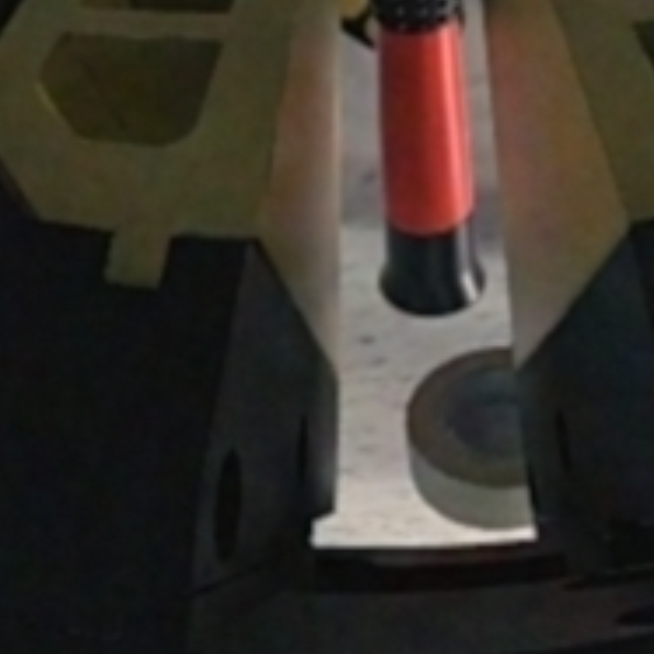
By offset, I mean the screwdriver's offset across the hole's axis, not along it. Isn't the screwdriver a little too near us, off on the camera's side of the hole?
No
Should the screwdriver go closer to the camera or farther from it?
Closer
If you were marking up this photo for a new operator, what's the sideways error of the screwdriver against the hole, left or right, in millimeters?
Left, 10.4 mm
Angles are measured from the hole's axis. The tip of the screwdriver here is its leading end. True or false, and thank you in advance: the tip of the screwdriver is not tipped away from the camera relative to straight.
True
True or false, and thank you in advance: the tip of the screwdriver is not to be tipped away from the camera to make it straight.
False
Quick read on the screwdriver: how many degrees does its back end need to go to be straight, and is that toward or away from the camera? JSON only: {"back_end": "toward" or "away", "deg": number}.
{"back_end": "toward", "deg": 4}
